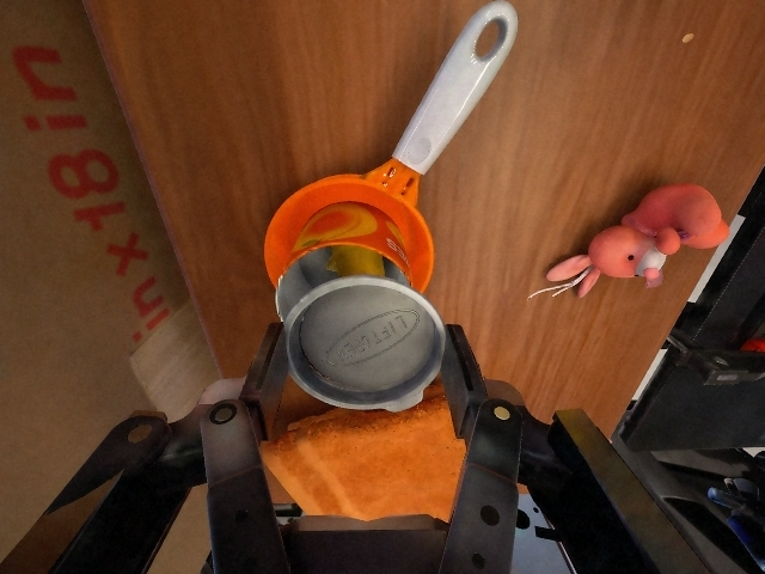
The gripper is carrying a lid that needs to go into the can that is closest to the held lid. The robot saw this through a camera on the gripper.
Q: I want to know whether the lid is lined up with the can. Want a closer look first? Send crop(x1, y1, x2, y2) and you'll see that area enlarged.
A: crop(210, 190, 500, 480)
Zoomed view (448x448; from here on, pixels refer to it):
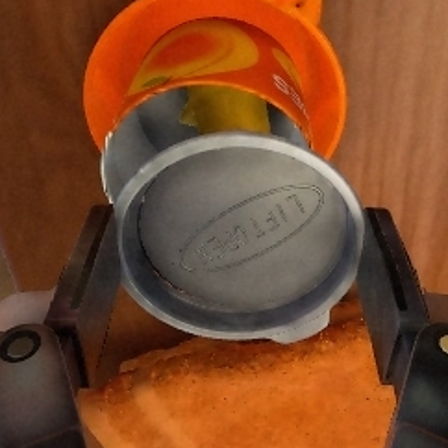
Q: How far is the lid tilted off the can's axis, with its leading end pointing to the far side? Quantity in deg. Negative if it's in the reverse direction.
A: 4
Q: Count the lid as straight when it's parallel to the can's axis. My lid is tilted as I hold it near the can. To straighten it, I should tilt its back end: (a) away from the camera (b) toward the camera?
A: a
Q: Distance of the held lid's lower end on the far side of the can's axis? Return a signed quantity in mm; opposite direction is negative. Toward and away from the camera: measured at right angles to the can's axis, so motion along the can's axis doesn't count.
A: 2.7
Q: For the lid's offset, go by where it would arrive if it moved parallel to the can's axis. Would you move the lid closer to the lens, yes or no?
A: Yes
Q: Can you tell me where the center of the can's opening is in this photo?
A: [210, 179]
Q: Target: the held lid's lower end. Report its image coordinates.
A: [239, 227]
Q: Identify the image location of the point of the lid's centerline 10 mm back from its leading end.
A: [239, 251]
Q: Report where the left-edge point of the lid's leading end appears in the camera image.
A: [127, 222]
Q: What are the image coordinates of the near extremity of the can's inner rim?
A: [214, 84]
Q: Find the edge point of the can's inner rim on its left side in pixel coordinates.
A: [104, 174]
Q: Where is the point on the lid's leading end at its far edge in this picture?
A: [233, 309]
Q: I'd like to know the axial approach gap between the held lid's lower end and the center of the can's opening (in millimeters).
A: 17.9 mm
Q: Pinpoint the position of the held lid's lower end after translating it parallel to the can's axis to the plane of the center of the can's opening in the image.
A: [240, 188]
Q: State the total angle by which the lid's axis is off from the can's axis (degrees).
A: 4°
